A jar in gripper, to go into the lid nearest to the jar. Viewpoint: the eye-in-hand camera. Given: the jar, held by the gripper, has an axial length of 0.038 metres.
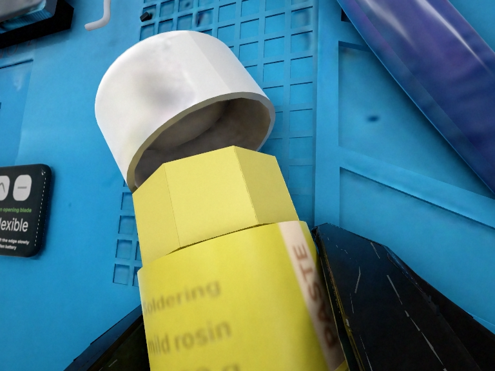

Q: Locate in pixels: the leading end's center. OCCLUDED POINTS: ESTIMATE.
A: [209, 185]
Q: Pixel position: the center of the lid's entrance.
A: [209, 155]
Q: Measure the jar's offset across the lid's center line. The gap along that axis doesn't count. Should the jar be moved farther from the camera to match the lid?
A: No
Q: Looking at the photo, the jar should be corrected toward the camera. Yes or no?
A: Yes
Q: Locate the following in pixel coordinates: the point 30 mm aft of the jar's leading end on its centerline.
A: [250, 338]
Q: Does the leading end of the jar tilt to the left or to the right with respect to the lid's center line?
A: right
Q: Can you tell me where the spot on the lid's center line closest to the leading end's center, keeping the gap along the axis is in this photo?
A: [221, 175]
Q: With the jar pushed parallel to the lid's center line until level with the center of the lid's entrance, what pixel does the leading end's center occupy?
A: [198, 165]
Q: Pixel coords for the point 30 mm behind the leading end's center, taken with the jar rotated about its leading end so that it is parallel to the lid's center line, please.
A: [289, 317]
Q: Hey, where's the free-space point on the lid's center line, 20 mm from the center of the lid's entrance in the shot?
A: [258, 234]
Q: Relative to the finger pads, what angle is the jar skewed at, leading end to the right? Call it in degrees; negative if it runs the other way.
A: 1
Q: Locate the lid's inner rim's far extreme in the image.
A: [221, 179]
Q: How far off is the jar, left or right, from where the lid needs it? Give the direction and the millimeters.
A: 3 mm left
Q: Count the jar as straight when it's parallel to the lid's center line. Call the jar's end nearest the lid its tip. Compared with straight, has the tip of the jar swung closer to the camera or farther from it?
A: farther
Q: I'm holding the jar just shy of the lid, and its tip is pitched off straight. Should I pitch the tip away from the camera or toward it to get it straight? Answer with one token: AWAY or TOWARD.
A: TOWARD
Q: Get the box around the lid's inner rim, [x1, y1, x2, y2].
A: [134, 97, 270, 198]
